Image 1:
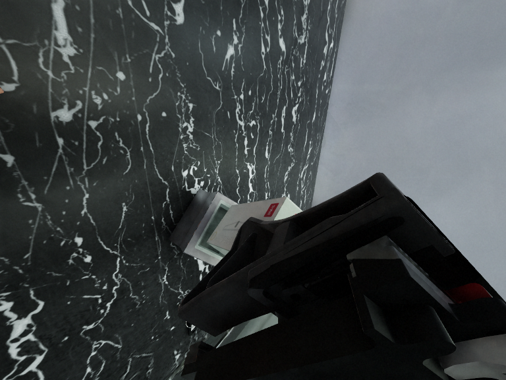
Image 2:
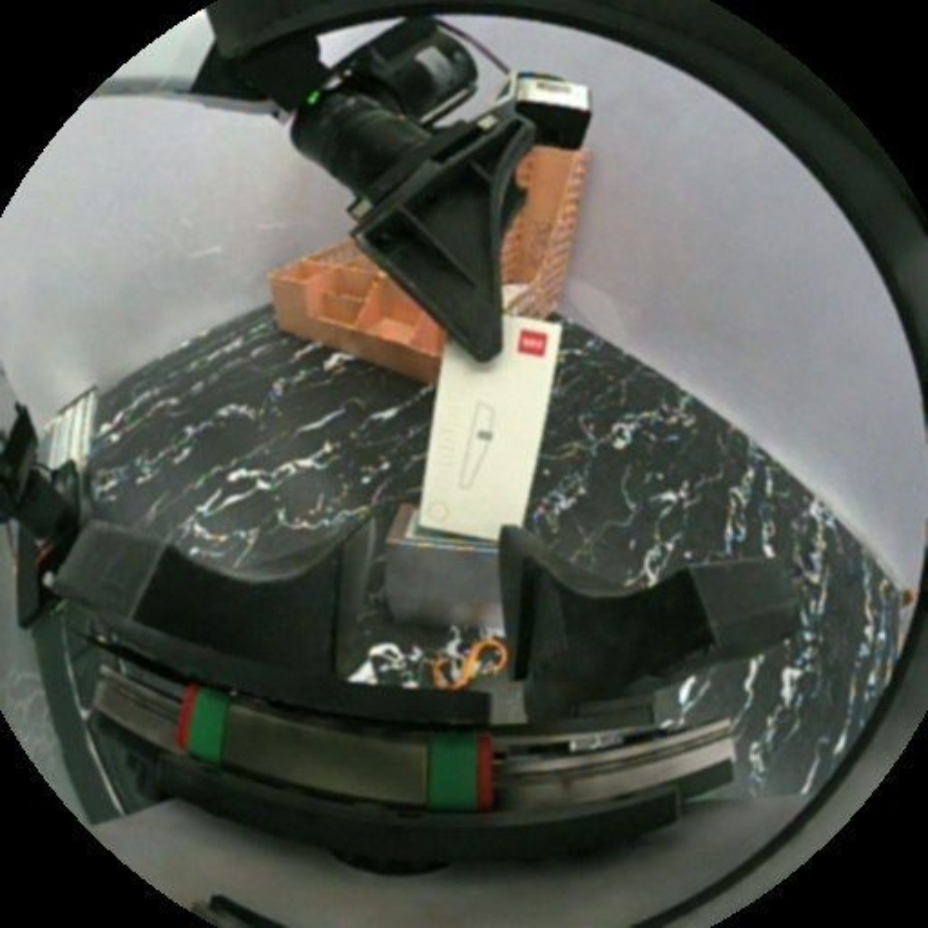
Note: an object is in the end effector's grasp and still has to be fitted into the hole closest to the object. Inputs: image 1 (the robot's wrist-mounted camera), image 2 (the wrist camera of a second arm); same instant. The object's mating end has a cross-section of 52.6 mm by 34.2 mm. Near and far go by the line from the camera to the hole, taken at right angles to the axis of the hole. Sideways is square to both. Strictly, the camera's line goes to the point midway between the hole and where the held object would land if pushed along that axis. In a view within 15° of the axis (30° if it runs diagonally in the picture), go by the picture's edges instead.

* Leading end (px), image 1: (230,231)
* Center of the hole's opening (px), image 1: (223,230)
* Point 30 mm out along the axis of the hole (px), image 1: (231,233)
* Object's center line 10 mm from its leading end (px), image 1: (233,231)
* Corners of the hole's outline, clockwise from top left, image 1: (221,203), (245,217), (225,258), (197,245)
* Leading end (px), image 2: (470,523)
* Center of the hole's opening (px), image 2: (463,527)
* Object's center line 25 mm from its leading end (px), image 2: (478,481)
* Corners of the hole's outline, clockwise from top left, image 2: (419,511), (506,519), (515,544), (412,536)
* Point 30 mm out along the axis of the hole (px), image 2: (469,477)
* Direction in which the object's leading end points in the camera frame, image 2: [-0.16, 0.95, 0.25]
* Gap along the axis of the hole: 5.7 mm
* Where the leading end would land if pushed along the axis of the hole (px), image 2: (469,532)
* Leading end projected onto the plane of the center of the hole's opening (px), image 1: (228,230)

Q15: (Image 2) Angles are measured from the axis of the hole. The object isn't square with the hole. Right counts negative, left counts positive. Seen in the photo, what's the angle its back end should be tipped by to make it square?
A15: 3°

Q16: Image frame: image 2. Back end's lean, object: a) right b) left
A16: a

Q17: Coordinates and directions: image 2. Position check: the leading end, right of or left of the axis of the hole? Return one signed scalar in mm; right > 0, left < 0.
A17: +3.8

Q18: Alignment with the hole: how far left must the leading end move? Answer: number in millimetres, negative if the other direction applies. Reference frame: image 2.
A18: +3.8

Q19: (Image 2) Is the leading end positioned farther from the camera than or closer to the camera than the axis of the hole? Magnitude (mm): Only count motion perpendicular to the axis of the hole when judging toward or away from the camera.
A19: 6.2 mm closer

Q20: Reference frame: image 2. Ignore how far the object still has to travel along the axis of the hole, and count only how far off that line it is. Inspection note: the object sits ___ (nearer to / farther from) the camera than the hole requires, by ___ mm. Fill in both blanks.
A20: Nearer to, 6.2 mm

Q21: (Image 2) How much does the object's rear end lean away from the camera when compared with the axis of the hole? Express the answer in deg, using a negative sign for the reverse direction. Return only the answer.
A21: -1

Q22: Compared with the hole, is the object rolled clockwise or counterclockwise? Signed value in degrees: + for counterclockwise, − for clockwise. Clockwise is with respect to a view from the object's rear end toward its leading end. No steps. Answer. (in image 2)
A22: -8
